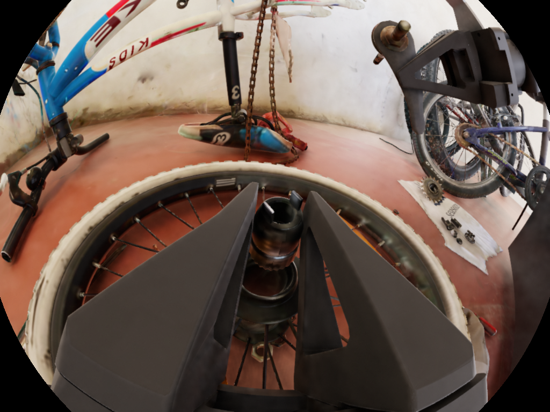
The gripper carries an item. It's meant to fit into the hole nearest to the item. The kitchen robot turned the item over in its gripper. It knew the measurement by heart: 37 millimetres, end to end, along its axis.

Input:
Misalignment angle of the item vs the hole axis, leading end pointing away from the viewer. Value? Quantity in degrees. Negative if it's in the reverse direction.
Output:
10
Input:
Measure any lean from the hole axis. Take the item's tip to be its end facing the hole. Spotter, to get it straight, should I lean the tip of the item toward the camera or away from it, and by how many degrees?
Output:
Toward the camera, 10°
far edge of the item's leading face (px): (275, 234)
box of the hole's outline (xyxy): [234, 247, 294, 295]
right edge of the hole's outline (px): (294, 275)
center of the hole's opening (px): (265, 269)
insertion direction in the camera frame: [-0.15, 0.80, 0.59]
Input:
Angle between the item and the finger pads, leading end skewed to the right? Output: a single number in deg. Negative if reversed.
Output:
1
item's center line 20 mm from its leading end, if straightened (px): (278, 222)
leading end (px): (272, 251)
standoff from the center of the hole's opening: 16.7 mm
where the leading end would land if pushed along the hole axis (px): (267, 270)
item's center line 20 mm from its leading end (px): (277, 228)
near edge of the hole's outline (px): (259, 295)
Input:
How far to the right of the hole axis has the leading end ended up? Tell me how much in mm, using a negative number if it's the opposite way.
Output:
1.7
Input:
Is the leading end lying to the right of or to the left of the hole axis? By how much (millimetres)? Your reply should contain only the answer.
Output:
right, 1.7 mm
